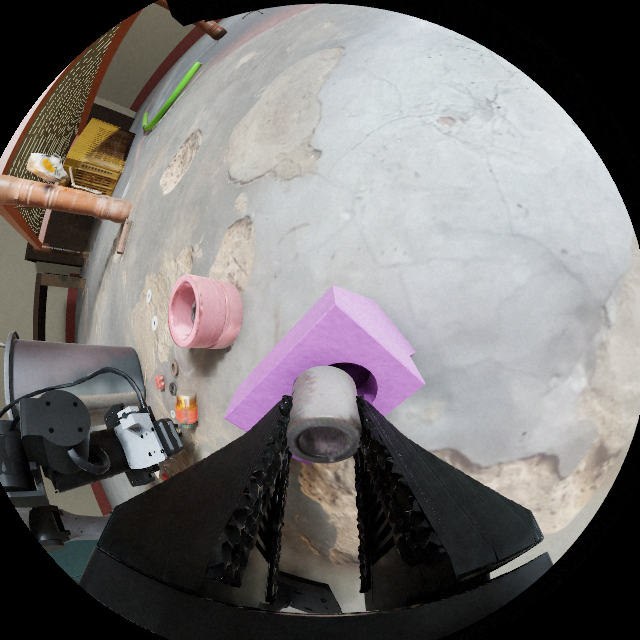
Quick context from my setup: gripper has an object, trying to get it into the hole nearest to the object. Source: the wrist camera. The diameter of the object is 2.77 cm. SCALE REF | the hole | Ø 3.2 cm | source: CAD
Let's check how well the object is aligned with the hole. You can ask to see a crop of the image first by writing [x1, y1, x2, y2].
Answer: [210, 300, 410, 500]
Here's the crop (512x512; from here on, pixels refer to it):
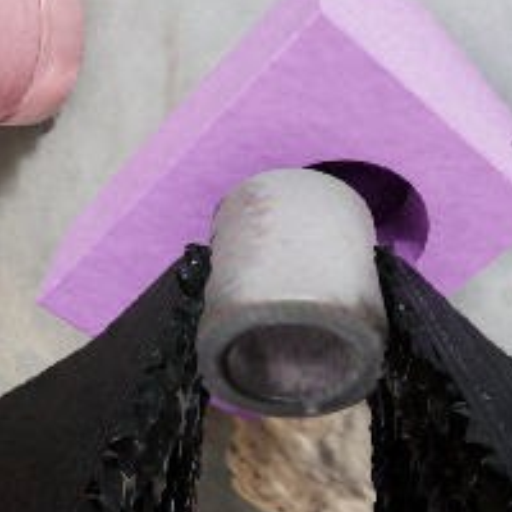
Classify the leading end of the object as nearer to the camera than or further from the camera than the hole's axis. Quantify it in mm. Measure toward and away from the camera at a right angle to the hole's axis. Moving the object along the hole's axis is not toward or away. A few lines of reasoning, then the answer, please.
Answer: Leading end at [292, 232], hole at [338, 236]
Gap along the axis ≈ 1.1 mm
Pushed straight in, it lands at [292, 228]
Its miss has a component of 11.0 px nearer to the camera
Scale that way ≈ 4.43 px/mm
Offset = 11.0 / 4.43 = 2.5 mm
So: 2.5 mm nearer
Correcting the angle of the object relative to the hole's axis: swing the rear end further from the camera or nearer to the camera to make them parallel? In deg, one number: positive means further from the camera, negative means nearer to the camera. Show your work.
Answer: Leading end at [292, 232]
20 mm back along its center line: [292, 318]
If it were straight, that would be at [292, 317]
The difference has a component of 1.3 px further from the camera
At about 4.59 px/mm, that's 1.3 / 4.59 = 0.3 mm
Its rear end leans asin(0.3 / 20) = 1° that way, so its leading end points nearer to the camera
So: -1
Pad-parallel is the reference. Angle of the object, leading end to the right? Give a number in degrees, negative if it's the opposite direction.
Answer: 0
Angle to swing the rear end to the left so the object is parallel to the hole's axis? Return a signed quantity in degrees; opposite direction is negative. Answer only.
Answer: 0
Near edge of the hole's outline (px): [335, 159]
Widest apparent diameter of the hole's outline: 183 px
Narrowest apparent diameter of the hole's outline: 140 px
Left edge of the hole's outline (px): [246, 241]
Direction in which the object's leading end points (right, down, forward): [0.01, -0.40, 0.92]
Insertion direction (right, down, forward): [0.01, -0.38, 0.92]
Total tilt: 1°
